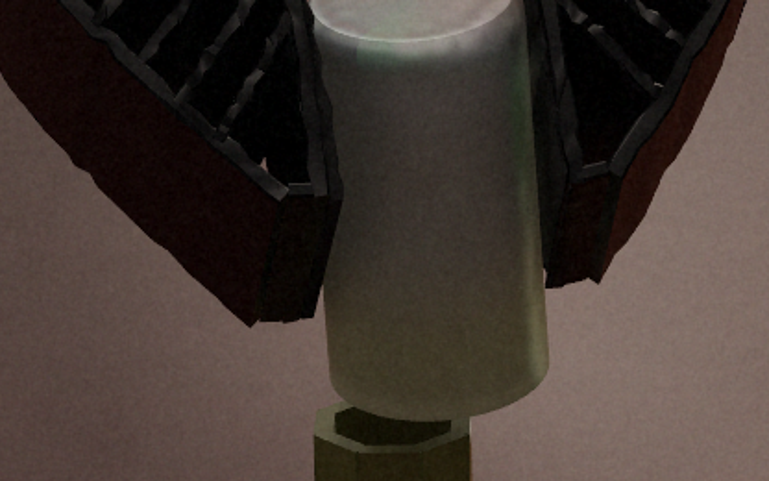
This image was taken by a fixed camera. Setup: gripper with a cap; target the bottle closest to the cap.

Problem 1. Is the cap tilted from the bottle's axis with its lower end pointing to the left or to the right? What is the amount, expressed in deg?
3° right

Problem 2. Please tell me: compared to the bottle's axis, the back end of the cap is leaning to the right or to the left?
Left

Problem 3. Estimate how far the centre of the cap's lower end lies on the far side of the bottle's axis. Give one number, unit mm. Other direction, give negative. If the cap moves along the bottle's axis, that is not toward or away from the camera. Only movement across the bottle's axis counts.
0.3

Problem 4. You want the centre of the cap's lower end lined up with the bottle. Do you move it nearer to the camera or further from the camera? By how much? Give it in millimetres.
0.3 mm nearer

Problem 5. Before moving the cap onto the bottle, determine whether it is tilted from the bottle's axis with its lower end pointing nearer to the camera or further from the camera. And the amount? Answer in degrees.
7° further

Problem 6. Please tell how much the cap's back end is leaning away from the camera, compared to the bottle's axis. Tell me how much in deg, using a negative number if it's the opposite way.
-7

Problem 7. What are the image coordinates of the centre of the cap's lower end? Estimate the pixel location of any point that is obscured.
x=439, y=367

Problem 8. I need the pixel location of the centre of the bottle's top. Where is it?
x=393, y=422

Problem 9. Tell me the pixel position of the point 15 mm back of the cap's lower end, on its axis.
x=425, y=185

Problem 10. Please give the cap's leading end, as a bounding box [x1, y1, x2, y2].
[330, 314, 549, 421]

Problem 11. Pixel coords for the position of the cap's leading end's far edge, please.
x=437, y=315

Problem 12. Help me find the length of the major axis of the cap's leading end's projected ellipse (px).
219

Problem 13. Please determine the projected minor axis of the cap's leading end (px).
105

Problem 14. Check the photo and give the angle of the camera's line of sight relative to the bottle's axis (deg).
67

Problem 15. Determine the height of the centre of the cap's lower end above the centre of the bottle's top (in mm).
4.2

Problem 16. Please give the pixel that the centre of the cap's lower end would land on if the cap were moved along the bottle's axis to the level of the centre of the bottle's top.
x=440, y=419

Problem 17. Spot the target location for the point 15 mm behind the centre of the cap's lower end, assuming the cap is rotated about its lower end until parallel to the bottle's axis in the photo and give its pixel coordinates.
x=435, y=175
